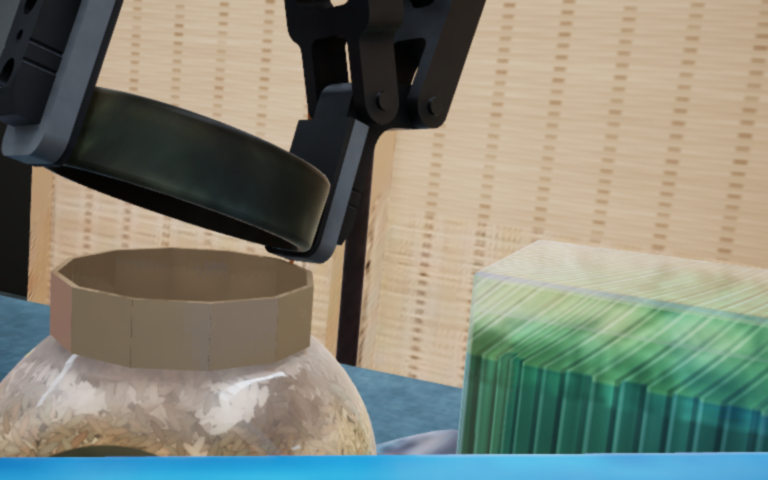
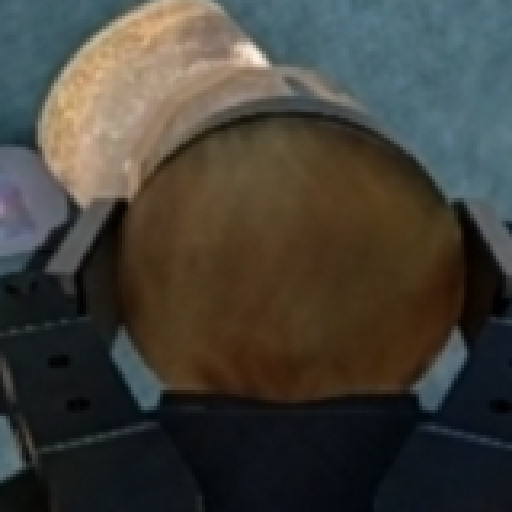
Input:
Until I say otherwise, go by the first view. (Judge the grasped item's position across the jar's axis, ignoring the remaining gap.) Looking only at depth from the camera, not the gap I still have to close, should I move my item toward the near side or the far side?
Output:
Toward the near side.

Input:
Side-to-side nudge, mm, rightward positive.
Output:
3 mm

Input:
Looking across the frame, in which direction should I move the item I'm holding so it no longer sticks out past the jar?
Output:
To the right.

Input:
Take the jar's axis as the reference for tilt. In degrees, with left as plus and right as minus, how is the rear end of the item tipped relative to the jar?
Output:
-16°

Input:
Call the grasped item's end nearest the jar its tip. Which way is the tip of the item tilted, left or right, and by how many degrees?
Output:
Left, 16 degrees

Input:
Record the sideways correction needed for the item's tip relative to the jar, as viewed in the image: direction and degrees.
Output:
Right, 16°

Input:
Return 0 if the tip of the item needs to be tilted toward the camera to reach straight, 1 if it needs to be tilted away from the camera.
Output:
1
